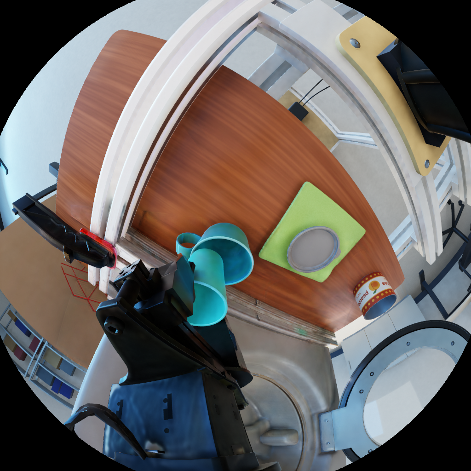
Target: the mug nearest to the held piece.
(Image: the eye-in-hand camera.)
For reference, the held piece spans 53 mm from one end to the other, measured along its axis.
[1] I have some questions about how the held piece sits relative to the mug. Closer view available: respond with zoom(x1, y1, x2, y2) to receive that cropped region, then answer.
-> zoom(120, 180, 260, 320)
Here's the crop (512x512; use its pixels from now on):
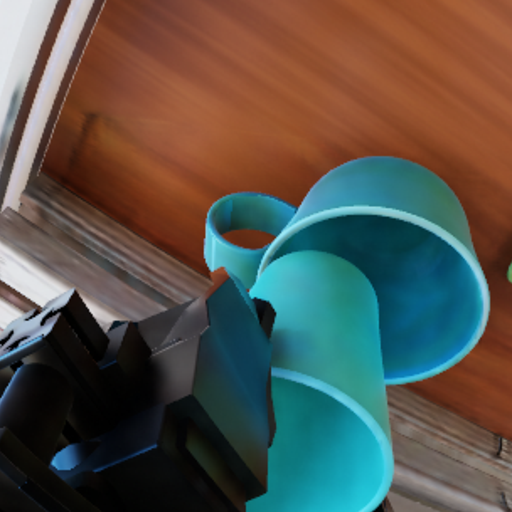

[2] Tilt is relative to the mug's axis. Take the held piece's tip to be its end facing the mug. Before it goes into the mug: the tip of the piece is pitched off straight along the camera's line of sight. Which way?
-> Away from the lens

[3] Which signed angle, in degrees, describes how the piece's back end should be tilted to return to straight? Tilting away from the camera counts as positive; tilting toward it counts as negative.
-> +10°

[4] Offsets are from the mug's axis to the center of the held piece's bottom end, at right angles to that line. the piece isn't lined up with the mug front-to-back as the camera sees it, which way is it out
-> forward, toward the camera

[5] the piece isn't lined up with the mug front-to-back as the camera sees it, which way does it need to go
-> back, away from the camera
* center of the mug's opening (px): [371, 307]
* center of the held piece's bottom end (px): [316, 304]
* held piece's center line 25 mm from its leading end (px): [298, 366]
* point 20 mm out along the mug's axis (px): [361, 366]
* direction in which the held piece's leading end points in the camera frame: [0.01, -0.38, 0.92]
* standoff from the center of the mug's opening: 4 mm
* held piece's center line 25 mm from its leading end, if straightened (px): [296, 380]
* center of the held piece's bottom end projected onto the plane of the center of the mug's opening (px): [319, 293]
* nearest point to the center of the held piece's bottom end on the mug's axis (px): [369, 319]
